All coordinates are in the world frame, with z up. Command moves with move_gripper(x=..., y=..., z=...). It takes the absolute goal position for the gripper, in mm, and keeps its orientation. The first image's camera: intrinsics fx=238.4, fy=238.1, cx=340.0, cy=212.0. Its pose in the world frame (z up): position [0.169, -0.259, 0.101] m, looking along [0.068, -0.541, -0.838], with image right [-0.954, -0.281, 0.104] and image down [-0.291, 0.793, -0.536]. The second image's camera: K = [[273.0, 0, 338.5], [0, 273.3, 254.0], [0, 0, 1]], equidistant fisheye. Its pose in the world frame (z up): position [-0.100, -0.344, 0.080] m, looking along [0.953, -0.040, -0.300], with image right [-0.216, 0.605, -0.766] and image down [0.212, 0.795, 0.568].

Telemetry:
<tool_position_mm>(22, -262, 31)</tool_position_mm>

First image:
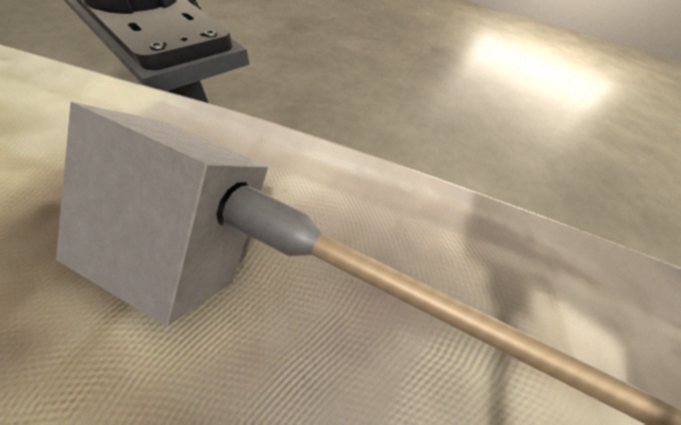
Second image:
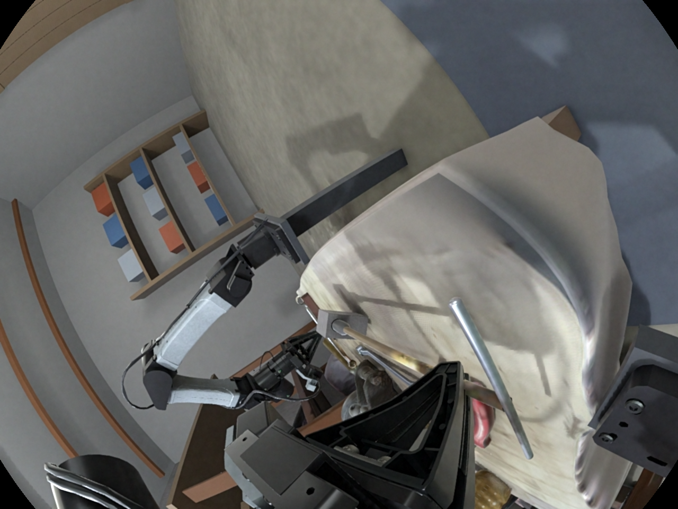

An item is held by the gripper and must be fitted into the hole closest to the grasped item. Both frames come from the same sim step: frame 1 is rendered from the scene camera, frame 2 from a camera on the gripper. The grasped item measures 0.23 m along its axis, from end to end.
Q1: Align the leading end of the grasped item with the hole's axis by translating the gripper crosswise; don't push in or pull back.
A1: move_gripper(x=22, y=-262, z=31)
